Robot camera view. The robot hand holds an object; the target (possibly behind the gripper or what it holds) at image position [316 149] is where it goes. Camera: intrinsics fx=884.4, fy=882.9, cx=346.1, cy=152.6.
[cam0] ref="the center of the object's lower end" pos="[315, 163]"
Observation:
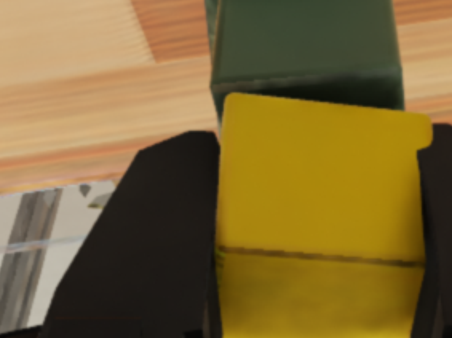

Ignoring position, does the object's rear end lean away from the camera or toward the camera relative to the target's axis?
away
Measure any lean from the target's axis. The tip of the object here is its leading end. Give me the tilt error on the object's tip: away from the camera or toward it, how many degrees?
Toward the camera, 6°
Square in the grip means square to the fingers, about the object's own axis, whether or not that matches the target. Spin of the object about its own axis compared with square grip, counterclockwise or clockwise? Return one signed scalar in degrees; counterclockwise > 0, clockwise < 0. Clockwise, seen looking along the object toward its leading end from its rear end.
-8
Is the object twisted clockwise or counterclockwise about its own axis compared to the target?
clockwise
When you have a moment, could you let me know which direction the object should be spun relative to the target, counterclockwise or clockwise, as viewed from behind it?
Counterclockwise
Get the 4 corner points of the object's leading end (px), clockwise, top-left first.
[226, 88], [434, 111], [387, 224], [210, 208]
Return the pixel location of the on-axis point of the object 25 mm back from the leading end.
[316, 306]
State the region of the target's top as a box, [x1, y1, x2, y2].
[206, 66, 412, 220]
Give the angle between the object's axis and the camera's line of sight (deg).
52 degrees
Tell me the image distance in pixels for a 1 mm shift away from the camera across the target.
4.5
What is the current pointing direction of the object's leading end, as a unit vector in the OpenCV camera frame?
[-0.03, -0.78, 0.63]
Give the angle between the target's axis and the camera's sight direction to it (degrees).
44 degrees
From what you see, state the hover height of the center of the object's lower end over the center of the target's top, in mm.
3.0 mm
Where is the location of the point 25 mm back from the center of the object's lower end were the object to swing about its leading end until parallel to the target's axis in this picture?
[316, 295]
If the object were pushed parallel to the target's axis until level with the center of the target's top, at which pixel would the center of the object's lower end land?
[314, 149]
